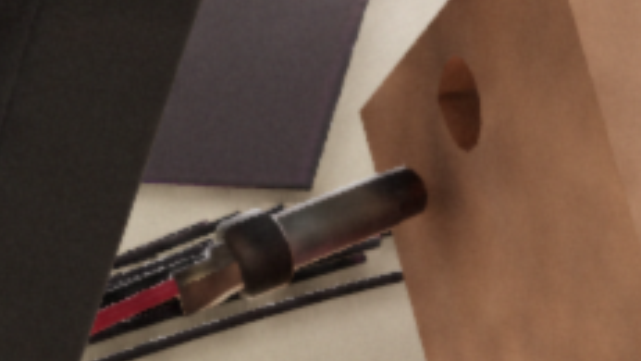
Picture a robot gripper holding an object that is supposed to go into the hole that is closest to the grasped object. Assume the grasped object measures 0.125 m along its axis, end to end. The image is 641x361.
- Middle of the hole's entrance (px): (458, 102)
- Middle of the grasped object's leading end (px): (419, 186)
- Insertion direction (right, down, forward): [0.90, -0.17, 0.40]
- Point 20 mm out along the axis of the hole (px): (174, 145)
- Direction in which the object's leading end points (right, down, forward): [0.85, -0.37, 0.37]
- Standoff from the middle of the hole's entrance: 1.5 mm
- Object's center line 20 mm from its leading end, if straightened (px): (143, 232)
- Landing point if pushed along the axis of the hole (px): (438, 183)
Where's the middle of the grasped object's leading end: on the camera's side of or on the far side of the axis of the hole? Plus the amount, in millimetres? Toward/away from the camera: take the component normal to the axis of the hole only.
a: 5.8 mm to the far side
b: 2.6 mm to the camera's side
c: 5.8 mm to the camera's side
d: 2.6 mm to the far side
a
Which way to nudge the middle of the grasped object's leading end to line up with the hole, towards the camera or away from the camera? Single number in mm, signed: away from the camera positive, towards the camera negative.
-5.8
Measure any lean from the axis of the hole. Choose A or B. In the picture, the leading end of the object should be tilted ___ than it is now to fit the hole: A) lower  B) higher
A
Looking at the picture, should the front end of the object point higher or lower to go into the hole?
lower
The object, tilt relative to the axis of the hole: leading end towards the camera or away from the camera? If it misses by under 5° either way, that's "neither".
neither
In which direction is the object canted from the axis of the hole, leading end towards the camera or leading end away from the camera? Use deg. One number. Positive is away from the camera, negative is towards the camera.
0
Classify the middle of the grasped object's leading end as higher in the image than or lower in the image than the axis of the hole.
Lower
